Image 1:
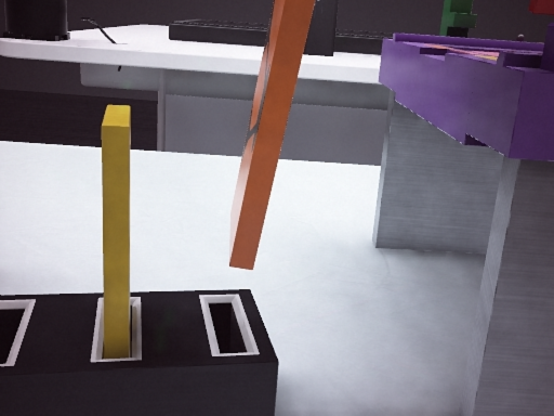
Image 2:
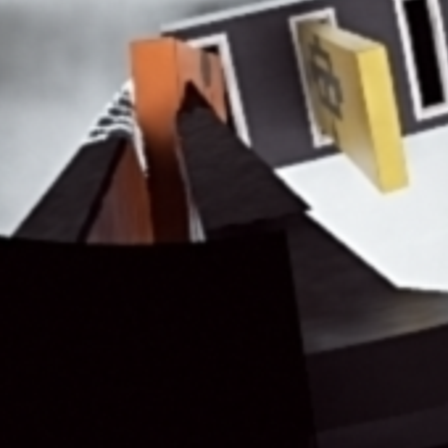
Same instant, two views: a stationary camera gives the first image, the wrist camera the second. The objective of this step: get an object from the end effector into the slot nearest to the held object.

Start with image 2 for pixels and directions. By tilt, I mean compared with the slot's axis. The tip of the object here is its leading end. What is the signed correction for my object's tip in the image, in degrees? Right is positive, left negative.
-8°
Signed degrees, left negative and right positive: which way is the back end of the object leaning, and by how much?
-8°
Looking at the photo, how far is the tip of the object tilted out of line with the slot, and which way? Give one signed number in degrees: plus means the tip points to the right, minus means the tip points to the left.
8°
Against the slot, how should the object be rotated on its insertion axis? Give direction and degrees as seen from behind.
Anticlockwise 7°
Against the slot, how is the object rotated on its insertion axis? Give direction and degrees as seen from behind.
Clockwise 7°
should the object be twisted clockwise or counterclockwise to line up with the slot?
counterclockwise
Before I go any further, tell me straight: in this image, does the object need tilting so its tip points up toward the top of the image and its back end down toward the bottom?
Yes
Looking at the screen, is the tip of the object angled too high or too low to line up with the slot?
Too low
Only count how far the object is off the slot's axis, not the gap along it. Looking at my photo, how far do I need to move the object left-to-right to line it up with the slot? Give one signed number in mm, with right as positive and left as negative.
+3 mm
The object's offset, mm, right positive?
-3 mm
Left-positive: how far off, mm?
3 mm
